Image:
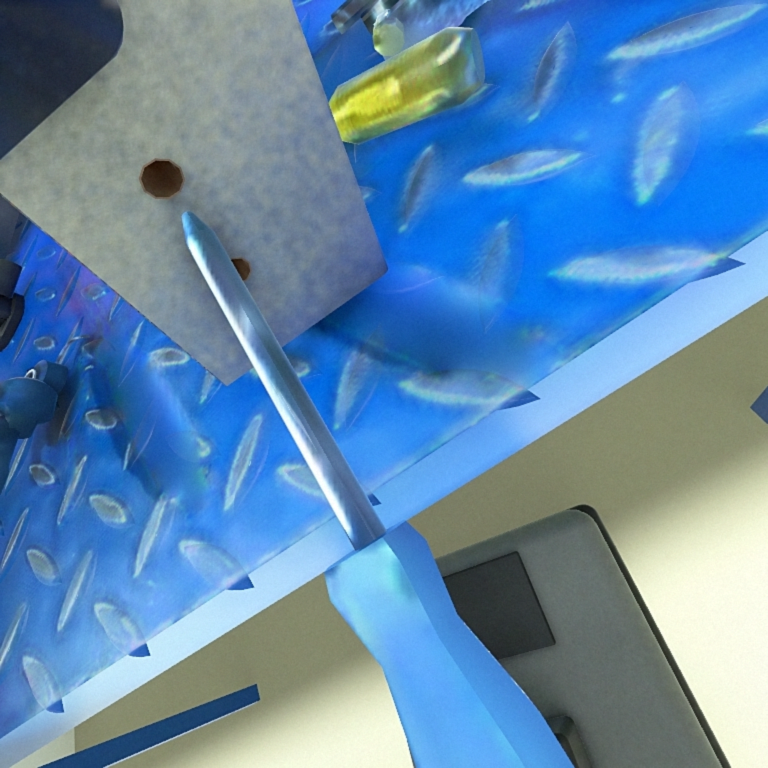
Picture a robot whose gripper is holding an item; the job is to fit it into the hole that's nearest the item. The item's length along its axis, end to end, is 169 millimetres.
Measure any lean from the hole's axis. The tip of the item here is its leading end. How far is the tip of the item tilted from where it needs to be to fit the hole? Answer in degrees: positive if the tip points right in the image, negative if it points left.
-2°
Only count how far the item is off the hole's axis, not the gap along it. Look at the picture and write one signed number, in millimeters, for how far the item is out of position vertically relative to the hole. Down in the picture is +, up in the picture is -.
+7 mm
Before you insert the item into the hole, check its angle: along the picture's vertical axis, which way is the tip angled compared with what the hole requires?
Up
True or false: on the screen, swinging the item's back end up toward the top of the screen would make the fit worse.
False
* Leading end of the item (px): (187, 215)
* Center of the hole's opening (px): (162, 179)
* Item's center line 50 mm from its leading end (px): (309, 428)
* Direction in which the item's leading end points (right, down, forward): [-0.52, -0.82, 0.22]
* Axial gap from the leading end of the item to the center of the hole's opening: 1 mm
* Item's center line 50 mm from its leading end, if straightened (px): (291, 372)
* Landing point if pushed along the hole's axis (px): (185, 212)
